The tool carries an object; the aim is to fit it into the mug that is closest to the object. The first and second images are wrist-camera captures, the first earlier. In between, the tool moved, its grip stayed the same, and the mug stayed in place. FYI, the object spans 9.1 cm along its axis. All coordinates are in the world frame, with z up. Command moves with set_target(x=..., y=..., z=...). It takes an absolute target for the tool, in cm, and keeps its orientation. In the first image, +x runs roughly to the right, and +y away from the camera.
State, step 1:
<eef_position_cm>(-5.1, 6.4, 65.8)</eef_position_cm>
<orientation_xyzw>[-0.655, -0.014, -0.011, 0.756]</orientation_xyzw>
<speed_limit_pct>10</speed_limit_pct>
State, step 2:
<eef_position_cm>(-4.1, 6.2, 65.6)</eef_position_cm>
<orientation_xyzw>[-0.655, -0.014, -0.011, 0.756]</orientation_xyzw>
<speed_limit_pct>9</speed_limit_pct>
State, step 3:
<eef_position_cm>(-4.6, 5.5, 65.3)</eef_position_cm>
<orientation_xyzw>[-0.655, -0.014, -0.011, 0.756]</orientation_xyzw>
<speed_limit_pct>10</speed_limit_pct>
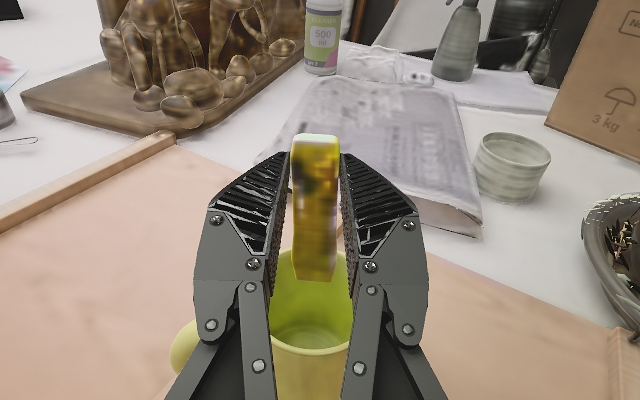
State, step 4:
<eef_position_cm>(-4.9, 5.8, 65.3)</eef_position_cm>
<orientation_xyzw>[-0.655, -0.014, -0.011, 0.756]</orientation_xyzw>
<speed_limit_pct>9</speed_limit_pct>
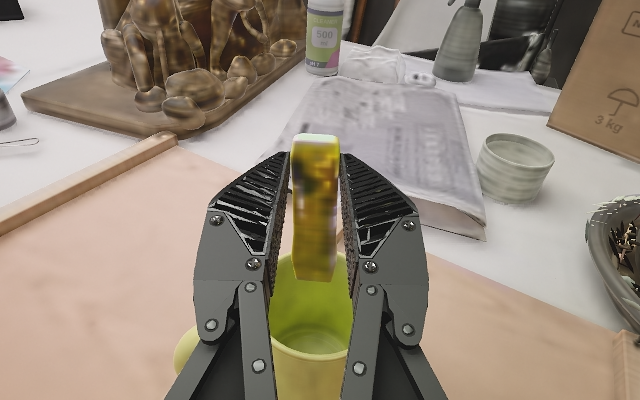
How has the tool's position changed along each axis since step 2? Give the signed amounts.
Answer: (-0.8, -0.4, -0.3)
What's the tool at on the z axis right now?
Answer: 65.3
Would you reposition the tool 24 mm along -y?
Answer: set_target(x=-4.9, y=3.4, z=65.3)
